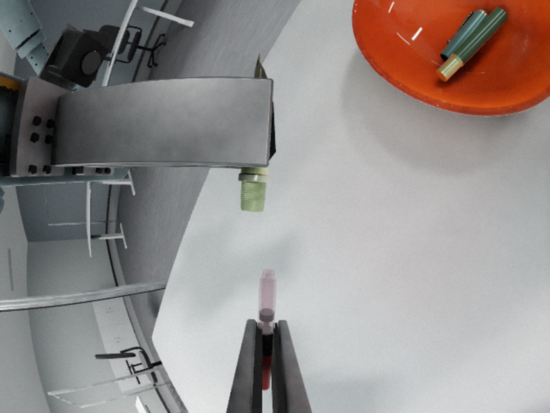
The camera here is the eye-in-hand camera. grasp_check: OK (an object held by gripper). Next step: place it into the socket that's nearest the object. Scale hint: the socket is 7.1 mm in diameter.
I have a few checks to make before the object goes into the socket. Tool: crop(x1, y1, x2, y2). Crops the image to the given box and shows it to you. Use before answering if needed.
crop(160, 180, 320, 340)
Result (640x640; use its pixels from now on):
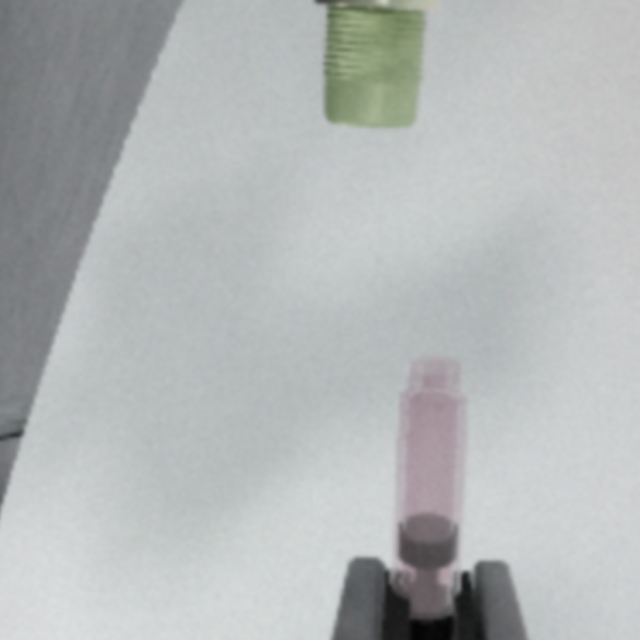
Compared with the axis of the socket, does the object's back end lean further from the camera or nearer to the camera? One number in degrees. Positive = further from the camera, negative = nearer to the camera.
1
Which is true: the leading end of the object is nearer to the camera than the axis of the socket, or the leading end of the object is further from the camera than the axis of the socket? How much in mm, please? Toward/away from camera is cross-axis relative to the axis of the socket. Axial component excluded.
Unclear from this view: somewhere between 1.0 mm nearer and 9.0 mm further. A closer look or another angle would help.
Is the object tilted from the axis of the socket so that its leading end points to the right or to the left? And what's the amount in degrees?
1 degree left
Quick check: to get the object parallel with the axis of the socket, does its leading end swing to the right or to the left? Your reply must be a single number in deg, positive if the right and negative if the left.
1
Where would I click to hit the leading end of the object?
[435, 365]
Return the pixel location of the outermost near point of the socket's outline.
[368, 127]
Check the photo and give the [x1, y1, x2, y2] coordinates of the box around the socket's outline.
[330, 116, 410, 127]
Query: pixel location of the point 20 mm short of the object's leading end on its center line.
[428, 531]
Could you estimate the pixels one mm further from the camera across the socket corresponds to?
1.5
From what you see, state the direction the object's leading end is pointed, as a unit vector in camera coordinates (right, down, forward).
[0.05, -0.99, -0.12]
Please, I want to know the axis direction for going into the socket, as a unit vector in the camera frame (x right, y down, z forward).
[0.06, -0.99, -0.11]
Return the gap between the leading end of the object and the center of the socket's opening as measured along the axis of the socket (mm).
25.3
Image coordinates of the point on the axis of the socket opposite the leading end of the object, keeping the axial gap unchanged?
[358, 384]
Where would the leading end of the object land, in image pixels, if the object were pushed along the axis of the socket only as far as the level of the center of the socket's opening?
[450, 118]
